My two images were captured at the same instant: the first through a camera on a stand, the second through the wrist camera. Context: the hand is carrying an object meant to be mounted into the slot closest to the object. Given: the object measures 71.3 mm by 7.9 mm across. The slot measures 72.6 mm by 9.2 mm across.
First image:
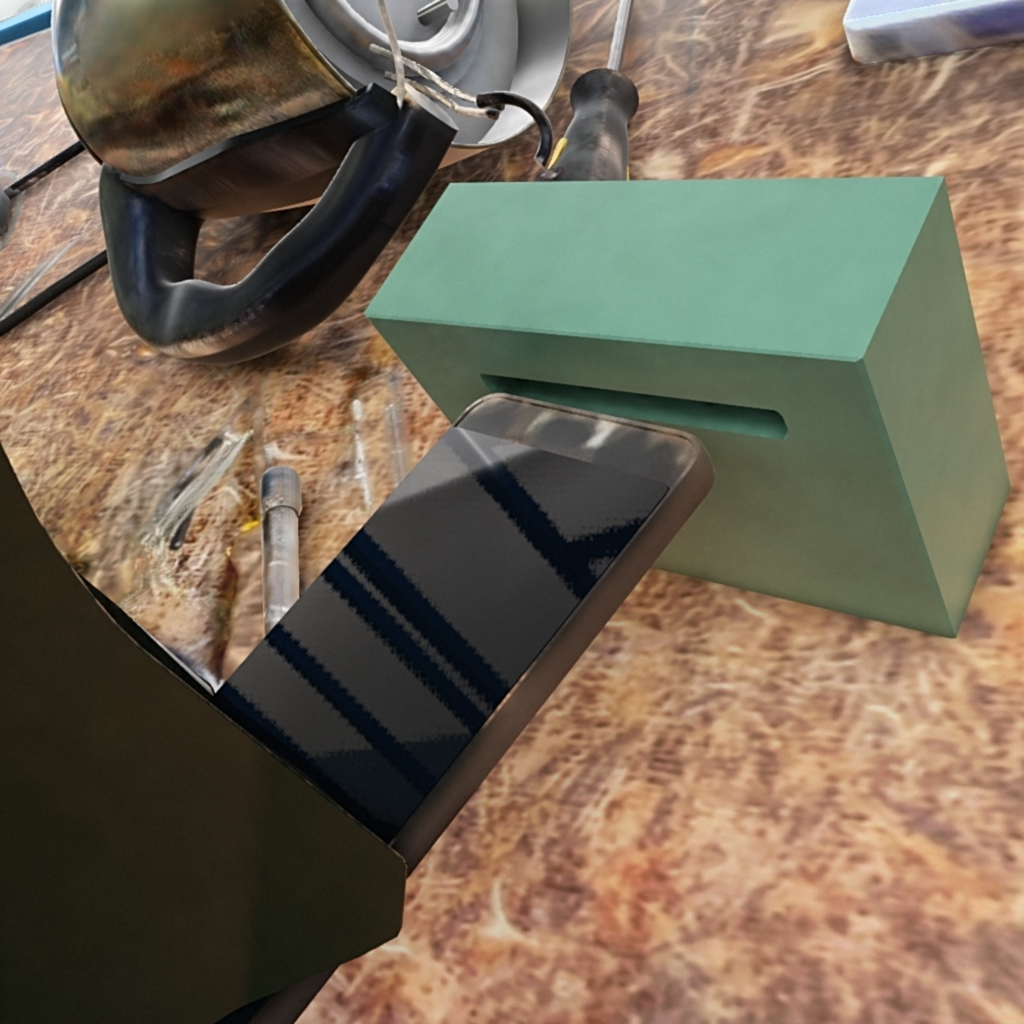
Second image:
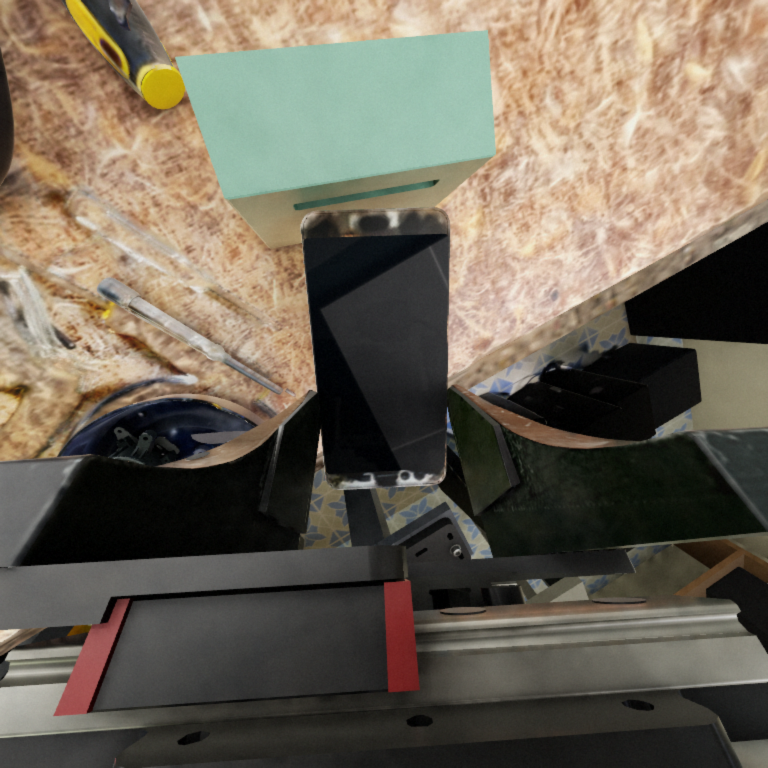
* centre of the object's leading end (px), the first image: (595, 421)
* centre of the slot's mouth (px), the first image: (622, 404)
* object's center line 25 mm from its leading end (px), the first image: (516, 514)
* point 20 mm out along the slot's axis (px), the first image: (579, 483)
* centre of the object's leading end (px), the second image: (375, 210)
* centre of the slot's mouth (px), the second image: (368, 194)
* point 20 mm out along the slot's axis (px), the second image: (377, 239)
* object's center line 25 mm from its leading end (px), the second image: (377, 267)
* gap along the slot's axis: 9 mm
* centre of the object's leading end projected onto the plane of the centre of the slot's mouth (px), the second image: (371, 190)
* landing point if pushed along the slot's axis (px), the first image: (613, 387)

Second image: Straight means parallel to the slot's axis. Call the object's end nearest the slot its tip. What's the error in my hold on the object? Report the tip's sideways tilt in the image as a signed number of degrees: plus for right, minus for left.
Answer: 10°

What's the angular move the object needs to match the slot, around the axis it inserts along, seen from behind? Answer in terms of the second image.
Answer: 11 degrees clockwise

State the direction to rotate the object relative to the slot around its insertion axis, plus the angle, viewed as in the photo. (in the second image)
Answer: clockwise, 11°

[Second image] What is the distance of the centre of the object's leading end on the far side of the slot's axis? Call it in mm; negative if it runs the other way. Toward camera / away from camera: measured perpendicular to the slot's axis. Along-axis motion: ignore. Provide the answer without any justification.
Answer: -5

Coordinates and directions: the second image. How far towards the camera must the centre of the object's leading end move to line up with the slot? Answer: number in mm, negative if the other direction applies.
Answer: -5

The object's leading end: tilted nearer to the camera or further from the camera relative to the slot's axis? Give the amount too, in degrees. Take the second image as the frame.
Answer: further, 6 deg

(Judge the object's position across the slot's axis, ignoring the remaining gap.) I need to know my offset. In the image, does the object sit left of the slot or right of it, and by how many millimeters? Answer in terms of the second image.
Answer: Right of it, 2 mm

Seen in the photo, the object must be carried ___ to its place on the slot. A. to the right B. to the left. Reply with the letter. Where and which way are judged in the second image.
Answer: B

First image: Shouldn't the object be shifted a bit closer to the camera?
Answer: No

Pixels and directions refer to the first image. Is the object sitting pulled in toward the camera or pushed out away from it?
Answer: Pulled in toward the camera, 5 mm.

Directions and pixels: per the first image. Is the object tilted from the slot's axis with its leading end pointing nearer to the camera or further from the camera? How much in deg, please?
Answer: nearer, 4 deg
